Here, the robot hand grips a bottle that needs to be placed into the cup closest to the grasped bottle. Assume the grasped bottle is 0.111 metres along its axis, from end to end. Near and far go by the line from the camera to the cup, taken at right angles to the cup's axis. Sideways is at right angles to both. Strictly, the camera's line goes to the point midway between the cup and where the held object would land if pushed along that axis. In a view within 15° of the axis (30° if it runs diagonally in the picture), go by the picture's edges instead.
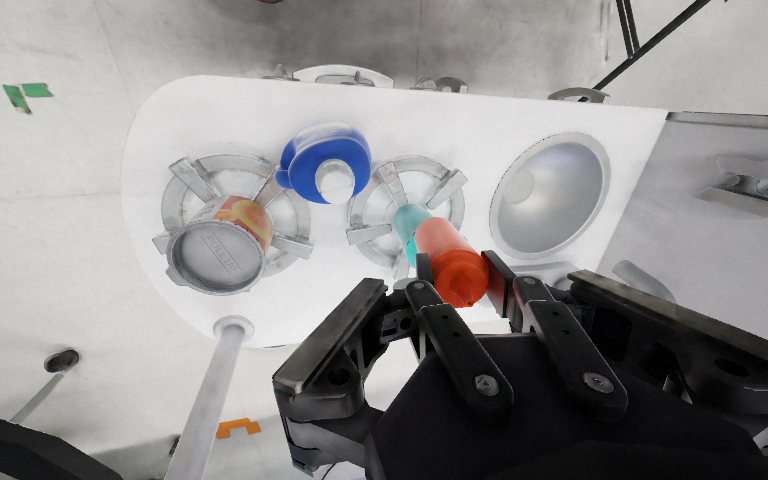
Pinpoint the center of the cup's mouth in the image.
[431, 248]
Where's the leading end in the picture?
[435, 237]
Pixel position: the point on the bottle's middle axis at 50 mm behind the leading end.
[446, 257]
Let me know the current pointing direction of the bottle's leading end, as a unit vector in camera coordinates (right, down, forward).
[0.02, -0.28, 0.96]
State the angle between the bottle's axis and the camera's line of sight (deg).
18°
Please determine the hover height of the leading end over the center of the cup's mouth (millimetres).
8 mm
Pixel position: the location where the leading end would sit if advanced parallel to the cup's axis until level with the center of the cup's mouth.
[431, 233]
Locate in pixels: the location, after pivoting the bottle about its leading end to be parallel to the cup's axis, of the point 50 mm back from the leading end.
[462, 269]
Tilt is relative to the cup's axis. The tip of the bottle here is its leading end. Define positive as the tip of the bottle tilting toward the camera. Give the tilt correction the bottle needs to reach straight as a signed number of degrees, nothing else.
17
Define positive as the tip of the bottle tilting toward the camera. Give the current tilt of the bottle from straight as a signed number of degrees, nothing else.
-17
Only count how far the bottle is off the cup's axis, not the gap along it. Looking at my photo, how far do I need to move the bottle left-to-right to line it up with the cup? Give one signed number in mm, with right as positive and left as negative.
-8 mm
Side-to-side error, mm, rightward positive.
8 mm
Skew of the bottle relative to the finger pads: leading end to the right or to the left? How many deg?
Left, 1°
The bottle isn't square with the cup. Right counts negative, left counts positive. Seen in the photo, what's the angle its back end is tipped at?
4°
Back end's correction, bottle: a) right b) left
a
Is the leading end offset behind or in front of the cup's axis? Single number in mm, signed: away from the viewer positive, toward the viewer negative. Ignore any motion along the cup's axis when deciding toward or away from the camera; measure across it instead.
-13
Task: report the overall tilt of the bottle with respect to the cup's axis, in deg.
17°
